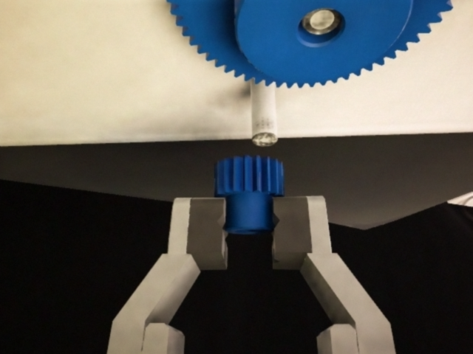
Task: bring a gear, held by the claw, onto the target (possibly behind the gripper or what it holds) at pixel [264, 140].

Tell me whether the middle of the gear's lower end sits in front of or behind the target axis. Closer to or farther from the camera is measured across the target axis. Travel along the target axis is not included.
behind
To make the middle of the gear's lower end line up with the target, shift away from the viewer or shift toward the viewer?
toward
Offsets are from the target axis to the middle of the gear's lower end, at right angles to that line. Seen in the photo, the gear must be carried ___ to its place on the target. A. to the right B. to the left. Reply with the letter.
A
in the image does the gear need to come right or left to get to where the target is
right
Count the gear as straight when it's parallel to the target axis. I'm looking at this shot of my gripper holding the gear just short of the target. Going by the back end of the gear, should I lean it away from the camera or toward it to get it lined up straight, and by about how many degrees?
Toward the camera, 9°
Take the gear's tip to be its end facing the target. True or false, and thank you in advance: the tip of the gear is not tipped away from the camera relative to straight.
True
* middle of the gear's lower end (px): [248, 165]
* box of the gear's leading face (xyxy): [214, 154, 283, 175]
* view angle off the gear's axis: 73 degrees
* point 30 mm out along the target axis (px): [268, 239]
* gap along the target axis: 3.8 mm
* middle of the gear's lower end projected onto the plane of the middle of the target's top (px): [248, 155]
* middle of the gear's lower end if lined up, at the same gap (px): [265, 151]
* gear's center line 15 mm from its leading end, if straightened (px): [249, 210]
